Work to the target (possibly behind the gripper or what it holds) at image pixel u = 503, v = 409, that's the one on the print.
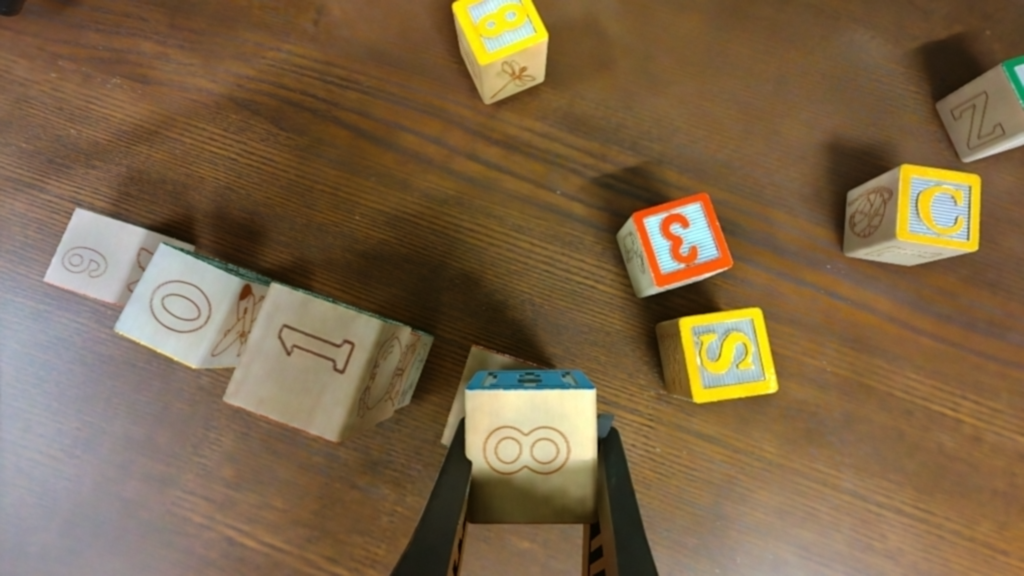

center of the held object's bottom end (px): [529, 423]
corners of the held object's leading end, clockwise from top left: [477, 370], [580, 369], [582, 476], [478, 476]
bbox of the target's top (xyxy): [439, 344, 566, 477]
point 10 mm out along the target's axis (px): [502, 413]
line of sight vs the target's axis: 6°
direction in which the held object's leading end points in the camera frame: [0.03, 0.04, 1.00]
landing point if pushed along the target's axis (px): [529, 421]
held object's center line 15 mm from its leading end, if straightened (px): [531, 431]

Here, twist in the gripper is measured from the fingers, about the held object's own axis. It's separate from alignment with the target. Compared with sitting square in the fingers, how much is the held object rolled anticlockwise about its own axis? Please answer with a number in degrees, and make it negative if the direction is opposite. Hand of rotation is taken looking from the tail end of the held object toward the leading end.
5

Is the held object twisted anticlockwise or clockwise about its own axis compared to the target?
anticlockwise

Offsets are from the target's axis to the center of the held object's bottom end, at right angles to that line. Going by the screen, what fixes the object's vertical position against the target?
Bring it higher

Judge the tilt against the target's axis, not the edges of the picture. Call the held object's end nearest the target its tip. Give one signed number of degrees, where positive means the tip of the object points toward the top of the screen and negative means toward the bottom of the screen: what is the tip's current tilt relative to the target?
6

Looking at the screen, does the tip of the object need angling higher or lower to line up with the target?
Lower

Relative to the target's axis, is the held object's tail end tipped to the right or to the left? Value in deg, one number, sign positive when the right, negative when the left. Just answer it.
-1
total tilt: 6°
